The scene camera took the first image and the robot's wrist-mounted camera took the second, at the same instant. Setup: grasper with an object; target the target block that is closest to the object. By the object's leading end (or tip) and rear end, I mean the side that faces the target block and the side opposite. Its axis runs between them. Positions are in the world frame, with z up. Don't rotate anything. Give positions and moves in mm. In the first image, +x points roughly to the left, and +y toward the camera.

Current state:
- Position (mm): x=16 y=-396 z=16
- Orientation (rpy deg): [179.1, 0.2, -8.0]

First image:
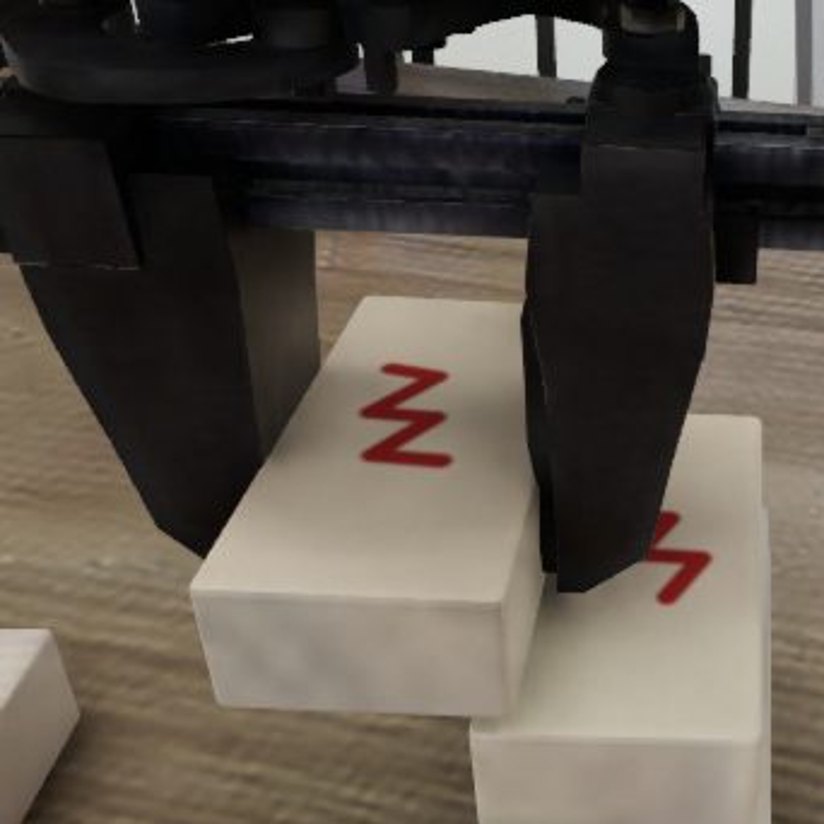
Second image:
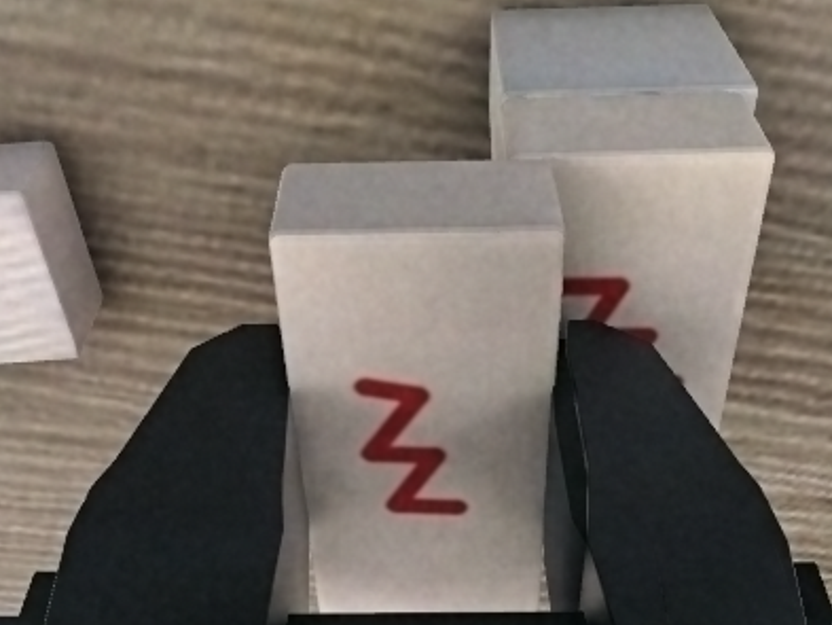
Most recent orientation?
[179.1, 0.2, -8.0]
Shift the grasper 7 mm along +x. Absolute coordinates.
x=23 y=-396 z=16
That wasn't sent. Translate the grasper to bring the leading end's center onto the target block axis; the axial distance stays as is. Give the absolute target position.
x=-8 y=-392 z=16
